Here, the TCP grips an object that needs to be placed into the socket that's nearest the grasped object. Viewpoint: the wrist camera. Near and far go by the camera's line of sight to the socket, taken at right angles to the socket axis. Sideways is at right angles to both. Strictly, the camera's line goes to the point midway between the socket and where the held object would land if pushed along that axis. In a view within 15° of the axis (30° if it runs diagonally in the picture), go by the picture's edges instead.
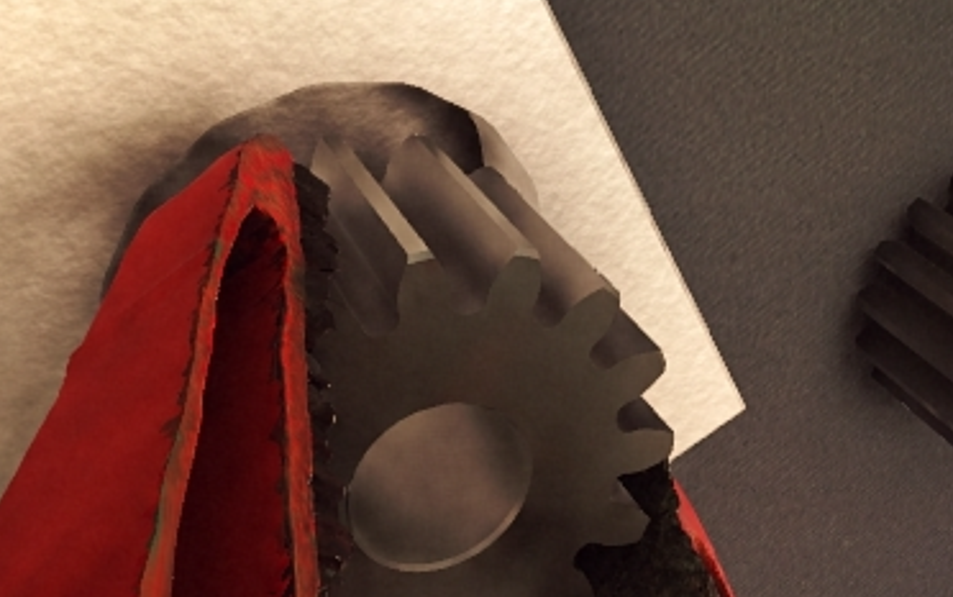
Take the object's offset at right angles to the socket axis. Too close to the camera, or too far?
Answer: Too far.

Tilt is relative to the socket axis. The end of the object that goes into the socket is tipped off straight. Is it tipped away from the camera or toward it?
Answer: away
